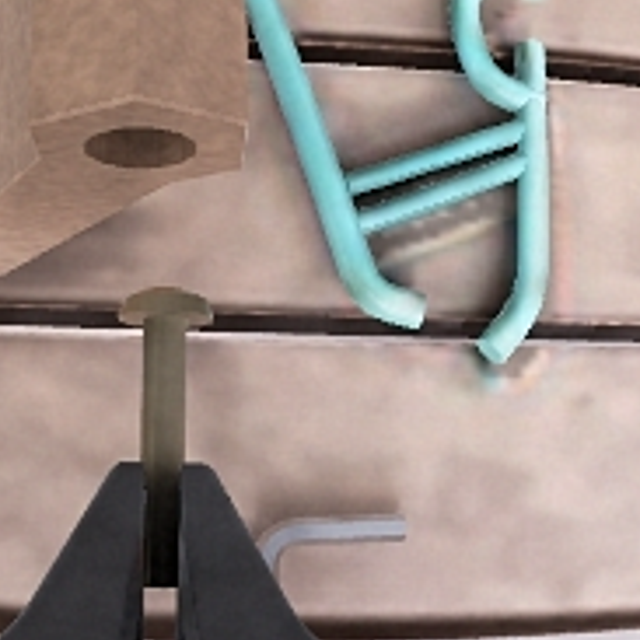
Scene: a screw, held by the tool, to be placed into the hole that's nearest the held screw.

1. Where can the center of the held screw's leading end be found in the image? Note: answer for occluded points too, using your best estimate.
x=165, y=291
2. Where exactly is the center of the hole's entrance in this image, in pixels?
x=140, y=148
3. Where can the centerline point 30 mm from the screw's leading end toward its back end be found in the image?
x=160, y=576
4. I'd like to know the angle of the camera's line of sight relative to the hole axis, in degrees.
69°
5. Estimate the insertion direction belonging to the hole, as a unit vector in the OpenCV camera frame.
[0.01, -0.97, 0.23]
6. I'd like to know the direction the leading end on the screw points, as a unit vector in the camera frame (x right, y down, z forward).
[0.02, -0.98, 0.21]
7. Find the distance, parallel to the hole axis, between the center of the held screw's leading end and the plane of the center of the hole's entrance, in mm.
15 mm
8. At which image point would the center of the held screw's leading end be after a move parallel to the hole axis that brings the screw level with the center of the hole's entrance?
x=166, y=159
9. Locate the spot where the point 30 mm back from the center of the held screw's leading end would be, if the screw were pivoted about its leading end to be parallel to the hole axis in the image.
x=163, y=577
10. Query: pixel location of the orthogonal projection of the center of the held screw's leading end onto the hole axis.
x=138, y=284
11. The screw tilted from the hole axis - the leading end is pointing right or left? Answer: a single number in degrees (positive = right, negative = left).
1
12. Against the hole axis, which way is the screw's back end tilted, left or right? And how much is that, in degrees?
Left, 1°
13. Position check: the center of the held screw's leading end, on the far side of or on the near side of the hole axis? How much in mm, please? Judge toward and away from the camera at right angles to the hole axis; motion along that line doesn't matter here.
Far side, 3 mm
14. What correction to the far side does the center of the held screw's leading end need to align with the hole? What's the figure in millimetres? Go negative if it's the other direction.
-3
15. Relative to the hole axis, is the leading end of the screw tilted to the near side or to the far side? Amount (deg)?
Near side, 1°
